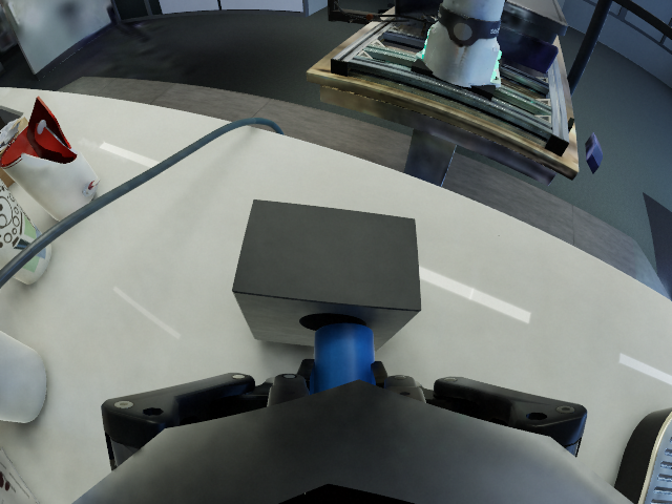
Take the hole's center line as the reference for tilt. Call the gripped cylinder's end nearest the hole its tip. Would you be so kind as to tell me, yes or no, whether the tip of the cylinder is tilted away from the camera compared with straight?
Yes
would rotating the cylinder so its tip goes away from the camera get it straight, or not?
no
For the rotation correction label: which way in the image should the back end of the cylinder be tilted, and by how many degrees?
Left, 3.3°
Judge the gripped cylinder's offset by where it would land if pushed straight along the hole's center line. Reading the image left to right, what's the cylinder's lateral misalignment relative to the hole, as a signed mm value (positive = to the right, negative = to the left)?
+6 mm
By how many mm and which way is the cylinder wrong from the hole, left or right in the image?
6 mm right
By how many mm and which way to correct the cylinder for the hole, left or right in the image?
6 mm left
